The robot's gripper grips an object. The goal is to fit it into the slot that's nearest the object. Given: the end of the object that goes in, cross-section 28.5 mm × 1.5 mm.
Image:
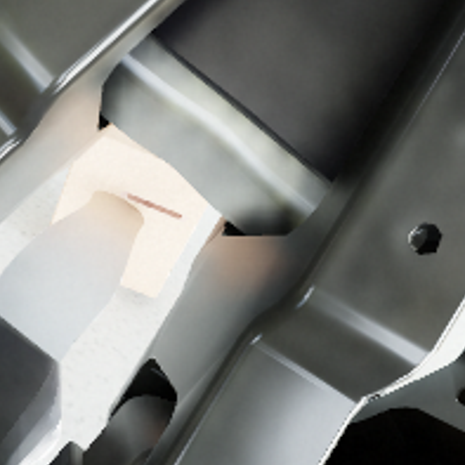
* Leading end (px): (124, 200)
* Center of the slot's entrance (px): (154, 206)
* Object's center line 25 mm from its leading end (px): (117, 210)
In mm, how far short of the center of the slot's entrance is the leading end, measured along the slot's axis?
Can't tell exactly from this far: probably 0 to 19 mm. A closer look would help.
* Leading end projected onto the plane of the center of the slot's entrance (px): (124, 199)
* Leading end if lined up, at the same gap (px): (154, 207)
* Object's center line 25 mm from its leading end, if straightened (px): (117, 223)
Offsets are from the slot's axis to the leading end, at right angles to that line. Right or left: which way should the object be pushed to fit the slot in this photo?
It should be pushed to the right.
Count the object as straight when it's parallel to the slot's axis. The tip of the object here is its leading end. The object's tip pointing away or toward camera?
away
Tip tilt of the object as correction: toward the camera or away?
As correction, the tip should be tilted 14° toward the camera.
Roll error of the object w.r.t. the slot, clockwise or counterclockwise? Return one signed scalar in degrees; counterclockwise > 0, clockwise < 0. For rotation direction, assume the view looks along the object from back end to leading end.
-8
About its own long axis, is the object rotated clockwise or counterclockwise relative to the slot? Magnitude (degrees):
Clockwise, 8 degrees
